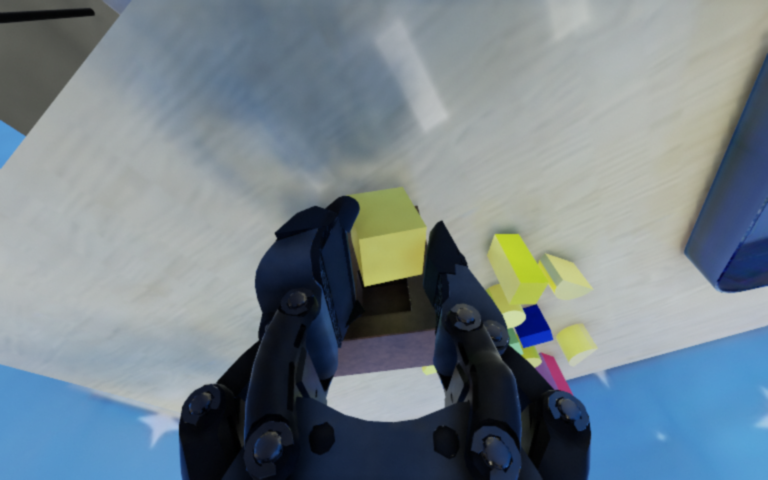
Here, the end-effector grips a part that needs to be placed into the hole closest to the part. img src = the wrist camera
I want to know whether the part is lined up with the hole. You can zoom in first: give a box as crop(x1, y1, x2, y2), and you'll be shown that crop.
crop(290, 210, 440, 360)
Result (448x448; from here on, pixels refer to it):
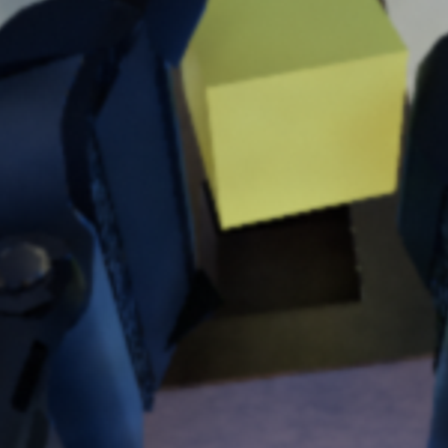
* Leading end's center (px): (283,138)
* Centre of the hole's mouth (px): (275,236)
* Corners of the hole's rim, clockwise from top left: (200,181), (342,162), (363,301), (197,322)
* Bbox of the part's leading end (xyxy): [184, 64, 395, 229]
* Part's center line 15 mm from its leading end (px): (281,70)
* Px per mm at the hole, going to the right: 5.4
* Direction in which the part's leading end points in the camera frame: [0.02, 0.74, 0.67]
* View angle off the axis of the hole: 40°
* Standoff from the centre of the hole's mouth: 24.2 mm
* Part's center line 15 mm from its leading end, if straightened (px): (270,69)
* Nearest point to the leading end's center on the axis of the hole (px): (255,143)
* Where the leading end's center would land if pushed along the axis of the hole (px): (300,232)

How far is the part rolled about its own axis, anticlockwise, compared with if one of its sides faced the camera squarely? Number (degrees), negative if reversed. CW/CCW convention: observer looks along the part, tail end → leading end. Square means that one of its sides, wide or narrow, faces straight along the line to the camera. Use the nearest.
14

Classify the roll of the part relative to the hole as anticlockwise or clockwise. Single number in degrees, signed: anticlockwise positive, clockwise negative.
12

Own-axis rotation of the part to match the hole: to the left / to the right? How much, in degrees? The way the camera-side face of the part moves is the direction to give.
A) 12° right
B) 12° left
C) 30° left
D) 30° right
B

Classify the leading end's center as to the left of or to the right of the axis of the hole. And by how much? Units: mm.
4.7 mm right

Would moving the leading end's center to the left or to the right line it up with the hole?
Left

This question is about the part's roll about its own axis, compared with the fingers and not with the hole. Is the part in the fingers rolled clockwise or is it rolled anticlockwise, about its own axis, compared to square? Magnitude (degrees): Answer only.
17° anticlockwise
